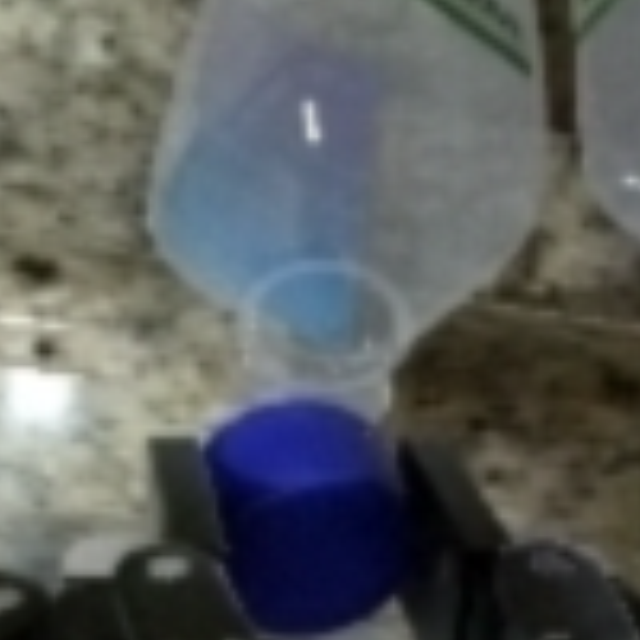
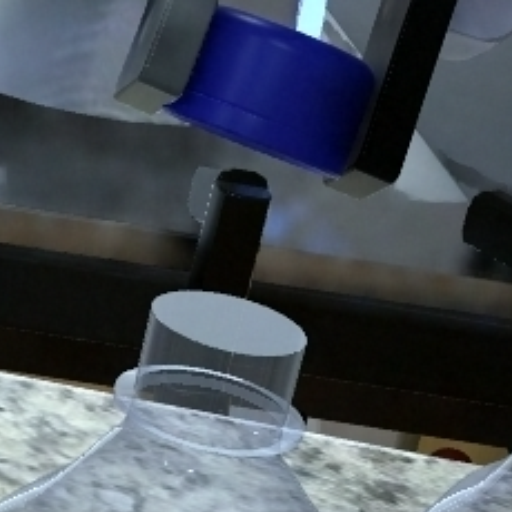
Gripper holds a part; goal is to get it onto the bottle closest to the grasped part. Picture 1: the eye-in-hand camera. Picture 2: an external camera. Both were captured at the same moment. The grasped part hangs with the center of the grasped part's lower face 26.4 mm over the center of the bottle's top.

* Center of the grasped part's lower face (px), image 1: (291, 486)
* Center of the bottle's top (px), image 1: (314, 393)
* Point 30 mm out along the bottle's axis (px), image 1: (298, 541)
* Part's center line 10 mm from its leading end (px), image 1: (300, 529)
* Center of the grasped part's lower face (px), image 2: (247, 144)
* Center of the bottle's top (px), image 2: (229, 322)
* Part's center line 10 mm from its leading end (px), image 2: (271, 84)
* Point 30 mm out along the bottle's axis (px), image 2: (274, 143)
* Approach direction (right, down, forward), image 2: [-0.23, 0.91, 0.34]
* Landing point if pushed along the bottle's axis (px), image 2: (209, 299)
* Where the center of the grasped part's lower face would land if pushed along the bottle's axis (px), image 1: (306, 355)
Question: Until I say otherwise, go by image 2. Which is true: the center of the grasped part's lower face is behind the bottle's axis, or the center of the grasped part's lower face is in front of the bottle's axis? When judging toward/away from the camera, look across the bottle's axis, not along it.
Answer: Behind
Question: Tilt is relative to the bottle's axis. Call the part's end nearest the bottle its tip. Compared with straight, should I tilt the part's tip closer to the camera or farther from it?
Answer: Farther from the camera.
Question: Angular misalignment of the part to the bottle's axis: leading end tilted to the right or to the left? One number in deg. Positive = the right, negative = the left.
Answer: -7
